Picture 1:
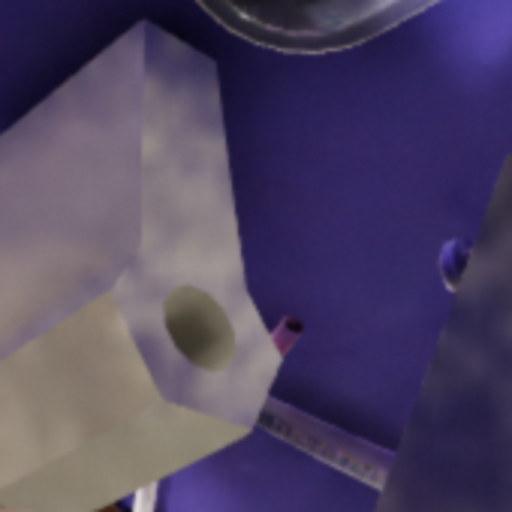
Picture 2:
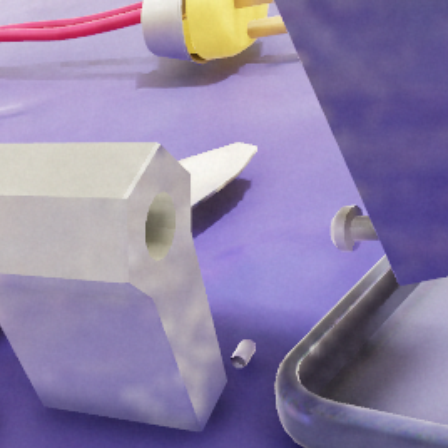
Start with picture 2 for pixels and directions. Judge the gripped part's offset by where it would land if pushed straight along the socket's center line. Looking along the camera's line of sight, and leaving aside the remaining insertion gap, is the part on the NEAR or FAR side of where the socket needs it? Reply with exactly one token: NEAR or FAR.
NEAR
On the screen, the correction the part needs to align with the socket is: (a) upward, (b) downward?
(b) downward
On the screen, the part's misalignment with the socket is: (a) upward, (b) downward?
(a) upward
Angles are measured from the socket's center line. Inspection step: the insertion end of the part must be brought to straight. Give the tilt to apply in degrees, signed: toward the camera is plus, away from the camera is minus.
9°
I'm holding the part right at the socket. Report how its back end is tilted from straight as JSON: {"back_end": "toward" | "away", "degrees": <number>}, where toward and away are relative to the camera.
{"back_end": "toward", "degrees": 9}
